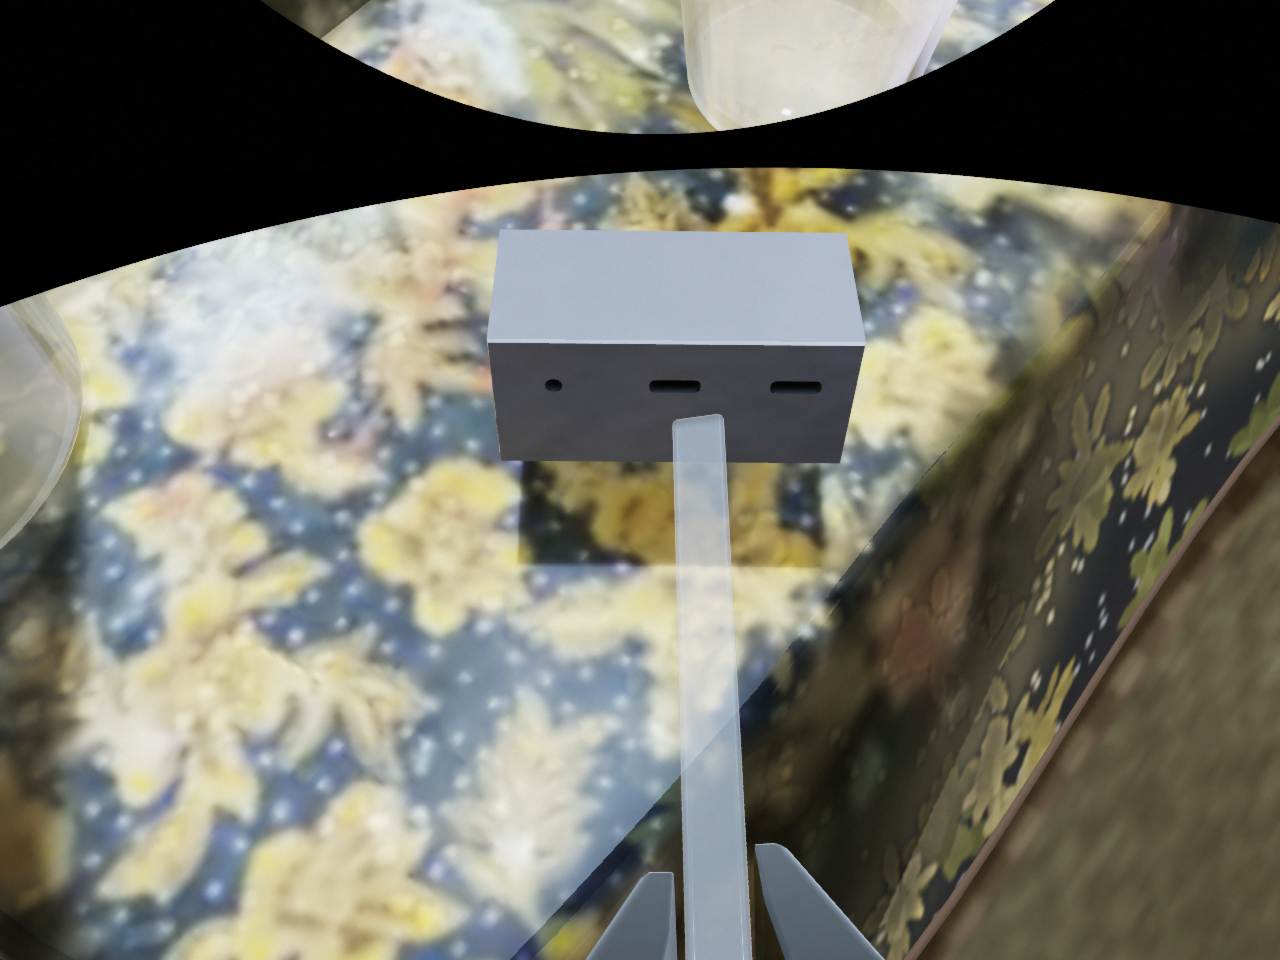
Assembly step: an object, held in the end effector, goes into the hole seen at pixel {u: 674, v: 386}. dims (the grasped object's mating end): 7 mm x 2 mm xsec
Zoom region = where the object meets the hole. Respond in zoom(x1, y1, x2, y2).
zoom(470, 120, 930, 580)
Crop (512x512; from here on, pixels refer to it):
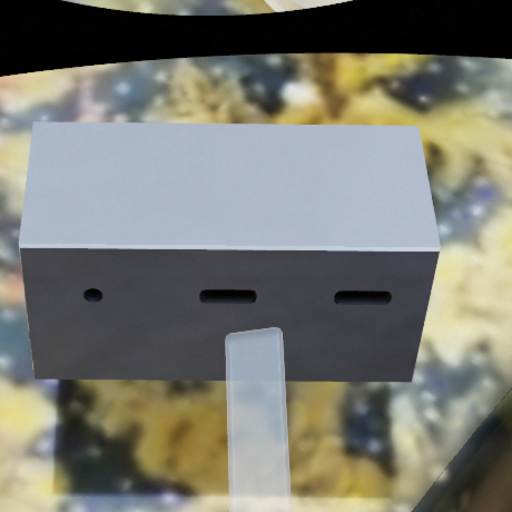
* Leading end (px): (253, 332)
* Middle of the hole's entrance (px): (228, 296)
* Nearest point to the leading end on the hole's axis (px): (230, 377)
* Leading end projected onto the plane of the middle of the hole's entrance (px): (250, 251)
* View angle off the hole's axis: 45.1°
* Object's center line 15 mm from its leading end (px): (258, 438)
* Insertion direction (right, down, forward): [0.00, -0.76, 0.65]
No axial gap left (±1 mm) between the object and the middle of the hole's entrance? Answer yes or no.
No
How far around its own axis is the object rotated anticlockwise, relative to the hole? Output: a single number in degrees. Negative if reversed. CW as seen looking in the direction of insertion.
13.8
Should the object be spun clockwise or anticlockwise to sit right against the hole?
clockwise
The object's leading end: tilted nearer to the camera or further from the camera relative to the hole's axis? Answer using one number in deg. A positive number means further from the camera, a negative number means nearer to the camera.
-8.4
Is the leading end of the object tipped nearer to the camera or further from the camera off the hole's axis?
Nearer
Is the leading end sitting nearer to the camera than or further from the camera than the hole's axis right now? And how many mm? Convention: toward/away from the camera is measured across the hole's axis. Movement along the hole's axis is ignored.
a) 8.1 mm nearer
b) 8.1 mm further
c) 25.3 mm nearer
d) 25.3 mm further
a
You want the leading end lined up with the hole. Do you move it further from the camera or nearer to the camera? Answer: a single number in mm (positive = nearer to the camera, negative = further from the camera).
-8.1
